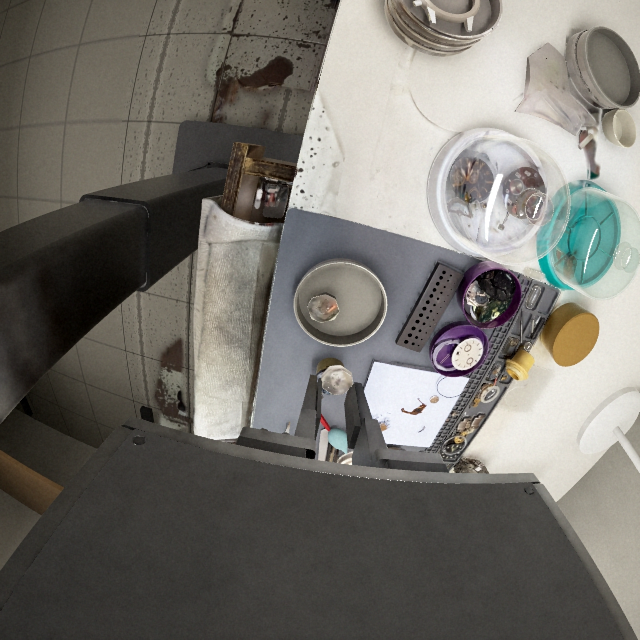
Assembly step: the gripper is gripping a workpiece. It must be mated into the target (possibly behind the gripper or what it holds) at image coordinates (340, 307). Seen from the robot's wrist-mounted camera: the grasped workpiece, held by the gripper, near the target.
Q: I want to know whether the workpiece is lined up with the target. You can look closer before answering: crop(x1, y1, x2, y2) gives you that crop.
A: crop(230, 210, 430, 410)
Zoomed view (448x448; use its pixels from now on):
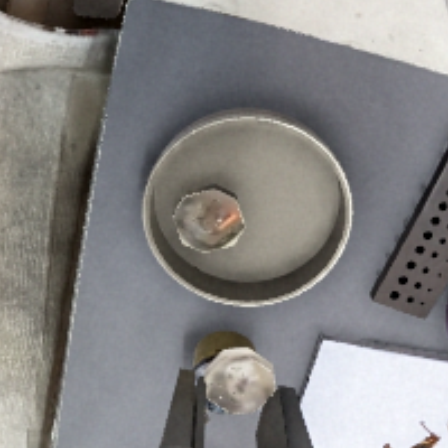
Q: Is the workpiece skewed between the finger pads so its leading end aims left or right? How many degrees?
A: Can't tell exactly from this view: somewhere between 25° left and 5° right. A closer look or another angle would help.
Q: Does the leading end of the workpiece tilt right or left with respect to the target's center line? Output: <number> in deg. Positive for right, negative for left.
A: 0
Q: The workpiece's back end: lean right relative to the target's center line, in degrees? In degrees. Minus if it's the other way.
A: 0
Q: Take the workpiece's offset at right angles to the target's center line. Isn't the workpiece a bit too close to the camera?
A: No
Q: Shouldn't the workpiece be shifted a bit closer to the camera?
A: Yes
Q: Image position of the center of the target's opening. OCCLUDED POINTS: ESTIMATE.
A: [247, 218]
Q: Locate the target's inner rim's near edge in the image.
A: [245, 123]
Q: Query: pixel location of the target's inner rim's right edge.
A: [346, 216]
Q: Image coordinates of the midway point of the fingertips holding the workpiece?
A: [231, 405]
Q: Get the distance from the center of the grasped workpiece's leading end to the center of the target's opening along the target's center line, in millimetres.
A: 69 mm
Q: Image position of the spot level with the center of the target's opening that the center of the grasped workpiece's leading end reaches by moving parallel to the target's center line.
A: [238, 245]
